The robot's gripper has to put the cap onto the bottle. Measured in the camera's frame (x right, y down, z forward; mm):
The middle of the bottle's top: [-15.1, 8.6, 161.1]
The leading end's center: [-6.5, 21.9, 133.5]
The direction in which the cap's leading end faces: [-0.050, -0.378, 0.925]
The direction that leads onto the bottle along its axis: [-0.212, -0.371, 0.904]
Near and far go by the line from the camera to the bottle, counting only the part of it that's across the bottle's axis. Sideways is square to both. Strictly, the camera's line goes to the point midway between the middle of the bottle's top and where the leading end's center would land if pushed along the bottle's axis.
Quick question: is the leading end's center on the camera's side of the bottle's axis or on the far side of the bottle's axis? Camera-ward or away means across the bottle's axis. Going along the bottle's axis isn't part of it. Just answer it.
Far side
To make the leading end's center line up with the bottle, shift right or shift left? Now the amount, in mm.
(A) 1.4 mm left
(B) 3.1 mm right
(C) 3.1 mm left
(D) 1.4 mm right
A
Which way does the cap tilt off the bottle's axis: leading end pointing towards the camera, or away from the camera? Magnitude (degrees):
Away, 2°
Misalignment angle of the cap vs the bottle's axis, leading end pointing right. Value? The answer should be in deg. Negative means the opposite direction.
9
